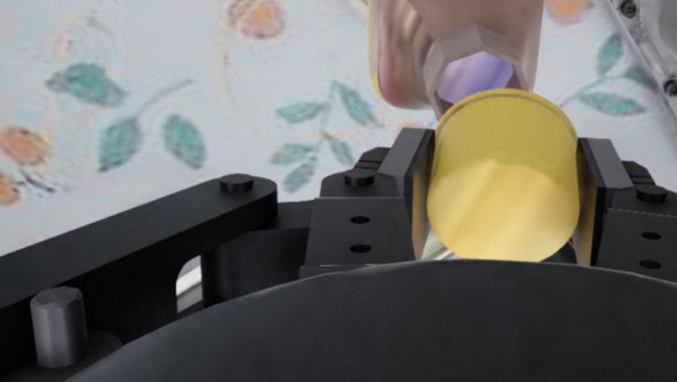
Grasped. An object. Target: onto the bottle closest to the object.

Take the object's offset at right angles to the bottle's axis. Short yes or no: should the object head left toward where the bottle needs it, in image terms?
Yes

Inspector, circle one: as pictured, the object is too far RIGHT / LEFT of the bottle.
Right

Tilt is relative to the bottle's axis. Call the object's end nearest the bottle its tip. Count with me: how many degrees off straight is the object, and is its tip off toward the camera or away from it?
7 degrees, toward the camera.

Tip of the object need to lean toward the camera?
No

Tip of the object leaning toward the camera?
Yes

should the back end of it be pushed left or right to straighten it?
right

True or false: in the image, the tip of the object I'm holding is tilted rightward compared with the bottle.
True
